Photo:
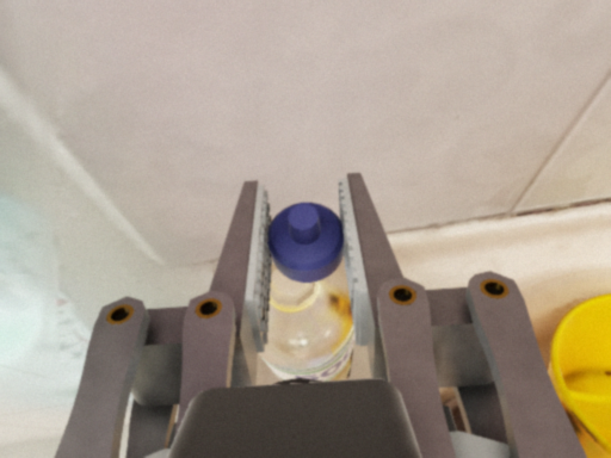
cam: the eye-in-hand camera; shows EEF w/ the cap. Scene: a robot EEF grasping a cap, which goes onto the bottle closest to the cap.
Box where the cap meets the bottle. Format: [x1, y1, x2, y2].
[230, 190, 370, 330]
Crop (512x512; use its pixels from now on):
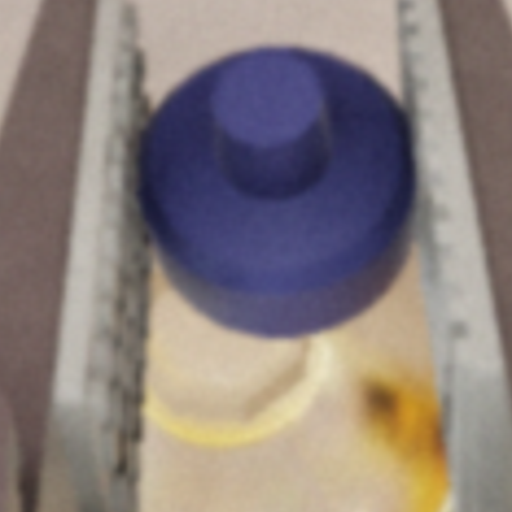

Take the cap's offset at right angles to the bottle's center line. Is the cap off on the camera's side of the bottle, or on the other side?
the other side

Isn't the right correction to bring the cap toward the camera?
Yes

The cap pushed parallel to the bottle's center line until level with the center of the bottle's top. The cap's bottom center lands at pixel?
(294, 283)

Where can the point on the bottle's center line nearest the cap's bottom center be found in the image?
(197, 247)

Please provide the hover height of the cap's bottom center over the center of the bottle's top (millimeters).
17.7 mm

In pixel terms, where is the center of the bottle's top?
(216, 314)

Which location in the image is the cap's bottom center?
(283, 214)

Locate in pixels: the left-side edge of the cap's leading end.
(151, 242)

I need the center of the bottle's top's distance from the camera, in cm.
17.1 cm

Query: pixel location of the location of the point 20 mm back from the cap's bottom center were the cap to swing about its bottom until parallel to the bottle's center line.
(267, 116)

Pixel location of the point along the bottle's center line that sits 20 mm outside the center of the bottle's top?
(194, 237)

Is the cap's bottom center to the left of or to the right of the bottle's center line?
Right

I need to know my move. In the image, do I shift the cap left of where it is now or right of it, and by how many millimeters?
Left of it, 8.4 mm

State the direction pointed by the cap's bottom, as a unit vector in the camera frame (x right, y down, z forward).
[0.06, 0.47, 0.88]
